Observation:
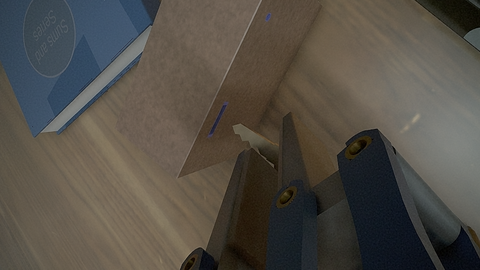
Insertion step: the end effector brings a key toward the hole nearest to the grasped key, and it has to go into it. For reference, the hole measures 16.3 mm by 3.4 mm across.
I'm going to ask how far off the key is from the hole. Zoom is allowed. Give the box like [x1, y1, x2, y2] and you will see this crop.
[190, 70, 300, 180]
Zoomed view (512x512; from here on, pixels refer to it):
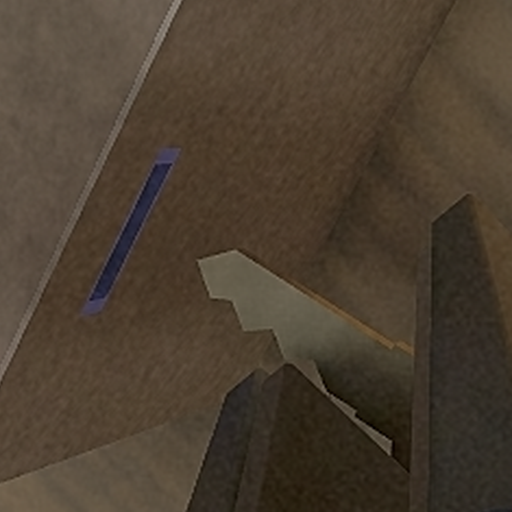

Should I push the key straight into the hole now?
Not yet. Swing the key's tail end 3.7 degrees closer to the camera, pivoting on its leading end. Move the key 2 mm down in the image and 4 mm farther from the camera. Then push it straight in.
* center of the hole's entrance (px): [129, 232]
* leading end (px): [202, 257]
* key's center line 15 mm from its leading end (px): [326, 341]
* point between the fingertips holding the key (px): [423, 395]
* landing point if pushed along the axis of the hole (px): [129, 207]
